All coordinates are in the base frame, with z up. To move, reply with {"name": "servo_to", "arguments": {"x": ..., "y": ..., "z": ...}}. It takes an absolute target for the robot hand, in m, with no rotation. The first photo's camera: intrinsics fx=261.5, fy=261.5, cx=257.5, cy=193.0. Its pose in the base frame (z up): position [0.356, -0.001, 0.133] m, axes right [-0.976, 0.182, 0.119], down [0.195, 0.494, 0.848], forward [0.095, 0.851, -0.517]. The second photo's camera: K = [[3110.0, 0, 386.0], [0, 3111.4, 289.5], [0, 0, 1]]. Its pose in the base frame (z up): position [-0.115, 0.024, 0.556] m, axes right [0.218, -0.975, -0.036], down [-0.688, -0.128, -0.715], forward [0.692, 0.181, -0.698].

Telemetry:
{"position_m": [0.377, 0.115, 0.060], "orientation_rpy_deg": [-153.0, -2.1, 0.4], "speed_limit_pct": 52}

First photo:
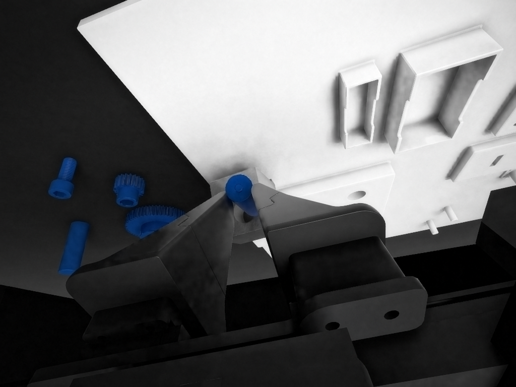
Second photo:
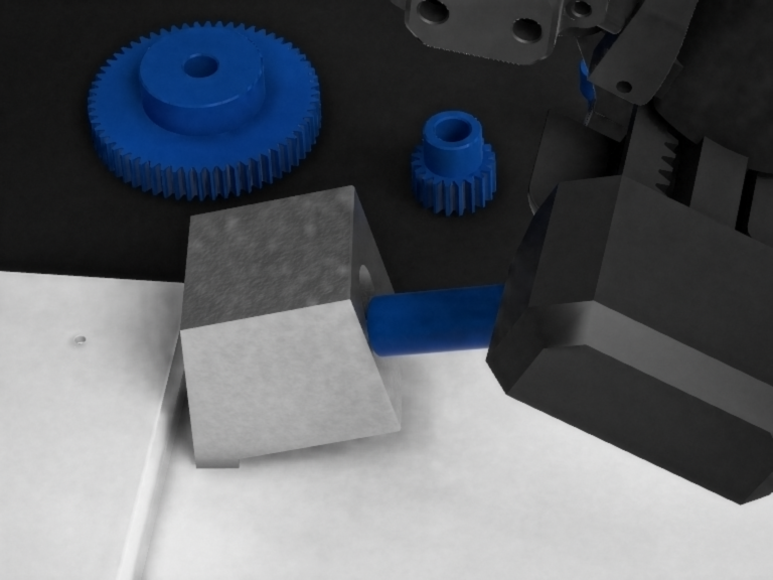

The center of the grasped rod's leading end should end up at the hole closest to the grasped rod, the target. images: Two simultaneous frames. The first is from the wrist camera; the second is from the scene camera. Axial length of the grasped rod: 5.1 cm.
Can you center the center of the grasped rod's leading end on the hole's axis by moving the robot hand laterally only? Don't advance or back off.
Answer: {"name": "servo_to", "arguments": {"x": 0.385, "y": 0.117, "z": 0.061}}
